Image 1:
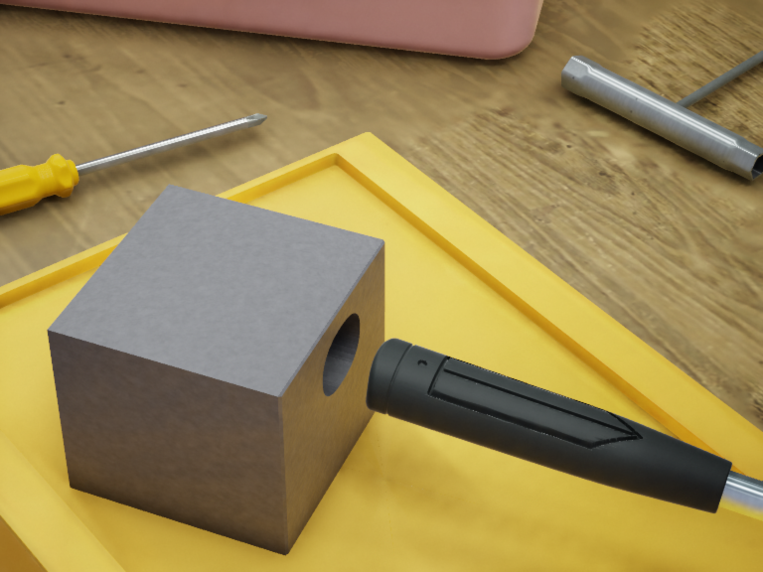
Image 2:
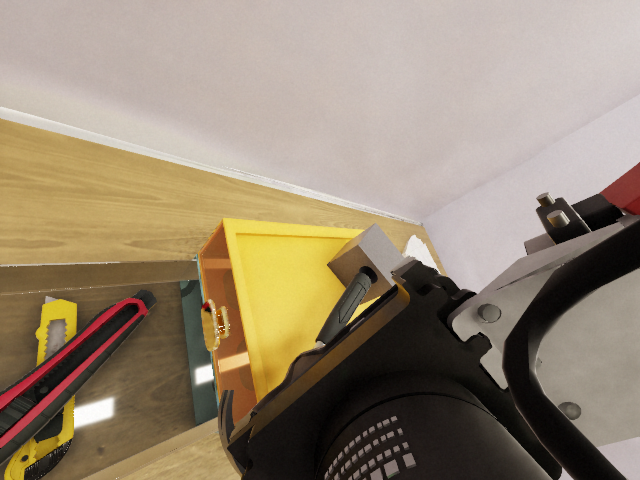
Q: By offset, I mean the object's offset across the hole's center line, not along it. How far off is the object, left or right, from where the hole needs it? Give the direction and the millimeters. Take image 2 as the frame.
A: 1.6 mm left

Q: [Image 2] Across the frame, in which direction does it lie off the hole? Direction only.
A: left

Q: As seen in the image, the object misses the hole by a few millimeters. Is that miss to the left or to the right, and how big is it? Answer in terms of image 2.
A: To the left, 1.6 mm

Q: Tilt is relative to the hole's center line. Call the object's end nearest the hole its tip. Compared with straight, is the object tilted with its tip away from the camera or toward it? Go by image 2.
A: It's tilted with its tip toward the camera.

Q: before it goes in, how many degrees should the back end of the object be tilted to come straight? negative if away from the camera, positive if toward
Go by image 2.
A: +6°

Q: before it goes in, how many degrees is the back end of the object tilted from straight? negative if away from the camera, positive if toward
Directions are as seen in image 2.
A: -6°
